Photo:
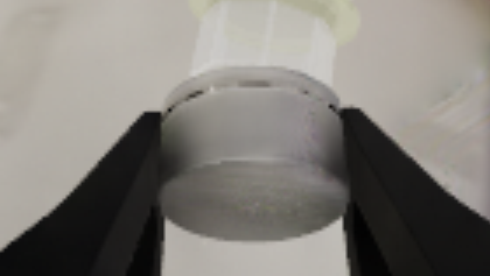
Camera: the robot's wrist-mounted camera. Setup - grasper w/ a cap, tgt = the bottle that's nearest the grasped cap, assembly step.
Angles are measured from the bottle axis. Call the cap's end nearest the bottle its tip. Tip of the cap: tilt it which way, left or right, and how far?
9° to the right
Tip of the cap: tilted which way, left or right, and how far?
9° to the left
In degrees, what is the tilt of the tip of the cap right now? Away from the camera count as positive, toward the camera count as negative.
+14°
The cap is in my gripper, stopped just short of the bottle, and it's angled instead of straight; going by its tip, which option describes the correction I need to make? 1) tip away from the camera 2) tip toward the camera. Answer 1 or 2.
2
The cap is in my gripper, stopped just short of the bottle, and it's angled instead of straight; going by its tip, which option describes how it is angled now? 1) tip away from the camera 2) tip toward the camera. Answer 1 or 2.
1
